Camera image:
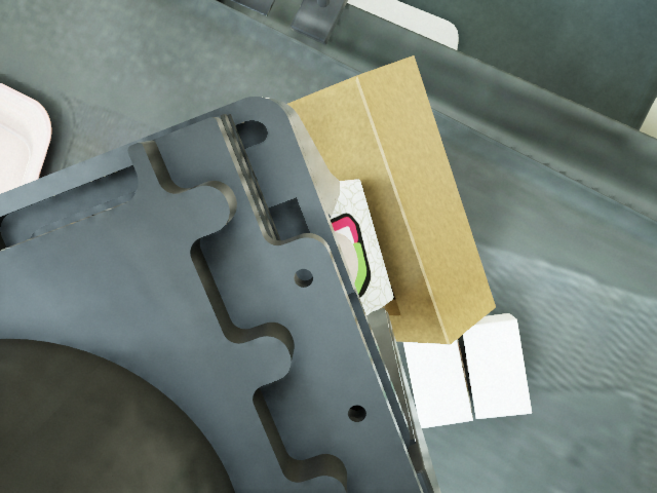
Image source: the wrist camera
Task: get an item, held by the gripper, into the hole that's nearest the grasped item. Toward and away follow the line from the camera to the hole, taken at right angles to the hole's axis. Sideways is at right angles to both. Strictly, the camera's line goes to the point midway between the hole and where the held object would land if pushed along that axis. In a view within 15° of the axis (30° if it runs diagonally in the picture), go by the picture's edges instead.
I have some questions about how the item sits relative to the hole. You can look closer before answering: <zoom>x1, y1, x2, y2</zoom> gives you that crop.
<zoom>140, 10, 500, 370</zoom>
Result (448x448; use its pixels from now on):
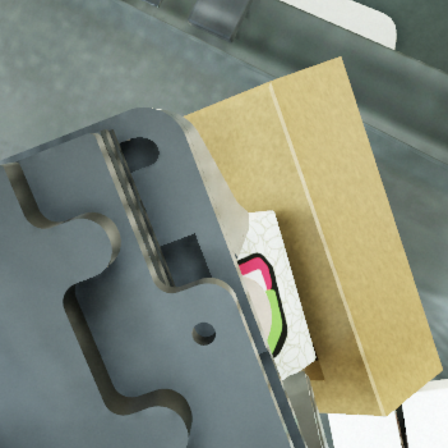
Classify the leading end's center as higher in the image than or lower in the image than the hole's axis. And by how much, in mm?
Higher, 5 mm
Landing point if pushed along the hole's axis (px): [272, 280]
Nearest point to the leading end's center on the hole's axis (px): [258, 315]
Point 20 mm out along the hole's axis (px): [209, 344]
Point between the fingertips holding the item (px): [252, 310]
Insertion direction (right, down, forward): [0.69, -0.39, 0.60]
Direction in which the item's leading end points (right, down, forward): [0.68, -0.39, 0.62]
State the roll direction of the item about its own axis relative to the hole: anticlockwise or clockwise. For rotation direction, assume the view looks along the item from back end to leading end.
Clockwise
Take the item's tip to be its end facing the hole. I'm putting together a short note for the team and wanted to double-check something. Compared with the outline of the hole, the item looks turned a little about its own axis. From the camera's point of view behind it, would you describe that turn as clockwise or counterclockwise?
Clockwise
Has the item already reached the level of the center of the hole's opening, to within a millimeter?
No
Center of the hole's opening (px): [267, 309]
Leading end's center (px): [263, 286]
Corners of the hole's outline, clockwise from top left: [210, 242], [272, 230], [326, 380], [262, 379]
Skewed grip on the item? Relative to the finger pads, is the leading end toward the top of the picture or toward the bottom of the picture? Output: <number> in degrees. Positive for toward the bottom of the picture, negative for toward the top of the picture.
0
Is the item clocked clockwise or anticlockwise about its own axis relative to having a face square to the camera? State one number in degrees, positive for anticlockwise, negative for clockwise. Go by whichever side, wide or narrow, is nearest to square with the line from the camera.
-20
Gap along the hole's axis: 3 mm
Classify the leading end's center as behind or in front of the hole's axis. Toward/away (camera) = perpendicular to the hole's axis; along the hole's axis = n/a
In front
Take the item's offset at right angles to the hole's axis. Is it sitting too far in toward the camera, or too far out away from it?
Too far in toward the camera
